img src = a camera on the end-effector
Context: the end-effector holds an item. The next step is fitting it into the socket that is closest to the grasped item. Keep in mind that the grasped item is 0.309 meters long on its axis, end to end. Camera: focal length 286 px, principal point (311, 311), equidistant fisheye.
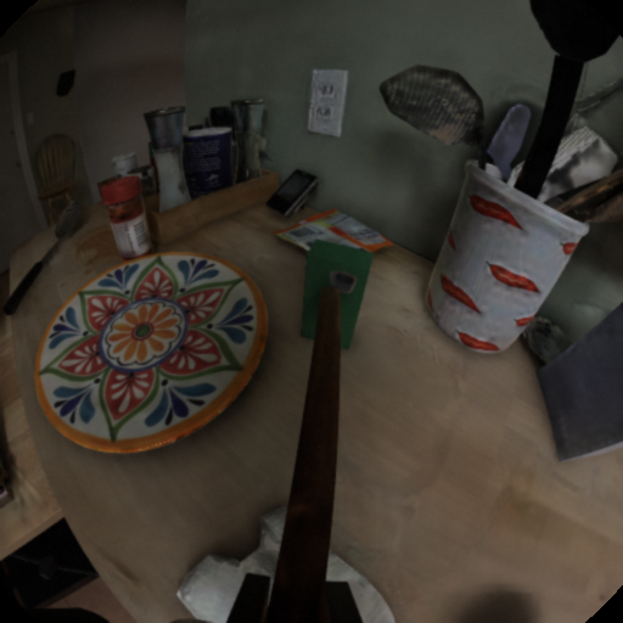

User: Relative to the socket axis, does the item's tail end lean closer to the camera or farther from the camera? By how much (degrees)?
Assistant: 13° closer
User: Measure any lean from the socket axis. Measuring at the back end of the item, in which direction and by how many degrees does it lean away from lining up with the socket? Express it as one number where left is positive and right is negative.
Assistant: -8°
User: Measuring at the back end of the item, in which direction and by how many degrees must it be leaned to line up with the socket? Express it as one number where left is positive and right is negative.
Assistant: +8°
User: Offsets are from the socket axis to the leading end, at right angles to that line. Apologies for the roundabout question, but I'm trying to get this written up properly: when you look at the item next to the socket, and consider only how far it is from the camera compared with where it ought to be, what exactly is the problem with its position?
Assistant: It's too far from the camera
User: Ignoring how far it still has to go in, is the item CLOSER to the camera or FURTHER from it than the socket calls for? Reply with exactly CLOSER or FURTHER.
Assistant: FURTHER
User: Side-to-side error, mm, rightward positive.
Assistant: -6 mm
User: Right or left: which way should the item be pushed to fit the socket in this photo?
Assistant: It should be pushed to the right.
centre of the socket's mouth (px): (342, 281)
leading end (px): (330, 293)
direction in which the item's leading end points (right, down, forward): [0.09, -0.53, 0.84]
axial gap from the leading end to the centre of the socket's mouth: 9 mm
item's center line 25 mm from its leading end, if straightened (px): (321, 314)
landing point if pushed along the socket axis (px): (332, 286)
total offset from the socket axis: 10 mm
